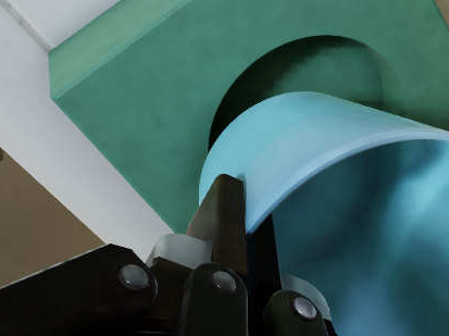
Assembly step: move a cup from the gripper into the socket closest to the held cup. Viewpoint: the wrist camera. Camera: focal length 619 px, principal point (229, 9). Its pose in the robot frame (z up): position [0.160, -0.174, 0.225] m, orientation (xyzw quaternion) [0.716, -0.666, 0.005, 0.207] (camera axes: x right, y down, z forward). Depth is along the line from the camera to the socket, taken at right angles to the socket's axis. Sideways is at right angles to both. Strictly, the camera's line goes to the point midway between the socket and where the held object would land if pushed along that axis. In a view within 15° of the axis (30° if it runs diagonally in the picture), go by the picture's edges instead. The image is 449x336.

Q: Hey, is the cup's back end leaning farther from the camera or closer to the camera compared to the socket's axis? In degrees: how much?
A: 1° closer

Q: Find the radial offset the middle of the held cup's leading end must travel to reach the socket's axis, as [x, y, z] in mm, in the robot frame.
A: [12.2, -10.0, 0.0]

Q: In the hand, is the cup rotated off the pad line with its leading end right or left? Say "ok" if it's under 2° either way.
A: left

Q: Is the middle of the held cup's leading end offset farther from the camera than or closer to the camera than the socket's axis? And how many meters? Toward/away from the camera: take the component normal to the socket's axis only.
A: 0.0027 m farther

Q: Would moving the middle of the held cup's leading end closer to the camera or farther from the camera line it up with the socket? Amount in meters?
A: 0.0027 m closer

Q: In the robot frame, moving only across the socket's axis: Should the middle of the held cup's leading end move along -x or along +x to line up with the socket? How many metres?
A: 0.0122 m +x

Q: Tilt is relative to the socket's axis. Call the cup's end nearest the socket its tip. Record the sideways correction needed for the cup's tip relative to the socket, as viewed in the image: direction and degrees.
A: Right, 2°

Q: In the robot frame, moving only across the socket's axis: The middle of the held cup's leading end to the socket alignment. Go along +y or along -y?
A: -y
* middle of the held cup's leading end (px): (288, 176)
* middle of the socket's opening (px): (311, 135)
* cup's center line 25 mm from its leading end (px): (319, 216)
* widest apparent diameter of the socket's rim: 213 px
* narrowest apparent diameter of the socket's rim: 174 px
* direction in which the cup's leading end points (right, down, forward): [-0.30, -0.25, 0.92]
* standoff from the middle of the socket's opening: 0.0068 m
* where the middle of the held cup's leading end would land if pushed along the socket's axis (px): (281, 166)
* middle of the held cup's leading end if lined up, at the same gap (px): (319, 144)
